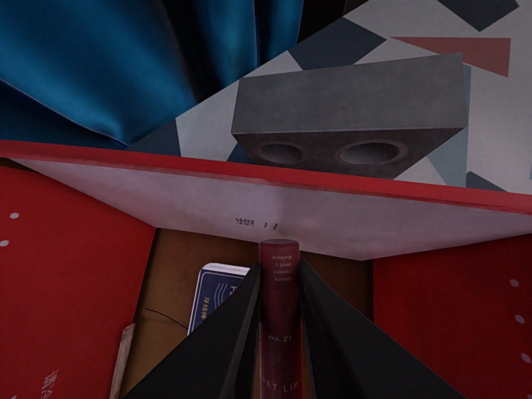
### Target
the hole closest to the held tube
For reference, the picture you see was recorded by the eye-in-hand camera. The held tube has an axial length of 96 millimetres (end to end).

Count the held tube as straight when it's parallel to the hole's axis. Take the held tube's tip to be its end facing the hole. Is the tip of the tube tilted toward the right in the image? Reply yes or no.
no
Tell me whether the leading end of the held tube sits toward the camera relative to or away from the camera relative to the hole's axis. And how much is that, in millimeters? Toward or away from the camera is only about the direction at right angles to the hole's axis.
0.0 mm
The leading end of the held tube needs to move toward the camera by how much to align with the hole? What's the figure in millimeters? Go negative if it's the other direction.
0.0
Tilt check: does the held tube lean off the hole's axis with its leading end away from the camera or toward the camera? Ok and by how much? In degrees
Toward, 6 degrees
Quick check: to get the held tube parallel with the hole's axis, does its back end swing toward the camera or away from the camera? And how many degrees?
Toward, 6 degrees
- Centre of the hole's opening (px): [280, 154]
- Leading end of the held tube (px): [278, 241]
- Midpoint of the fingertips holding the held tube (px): [279, 267]
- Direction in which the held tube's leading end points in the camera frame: [-0.01, -1.00, 0.07]
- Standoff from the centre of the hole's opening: 51.1 mm
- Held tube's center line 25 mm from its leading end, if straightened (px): [273, 289]
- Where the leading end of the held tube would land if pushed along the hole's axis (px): [287, 155]
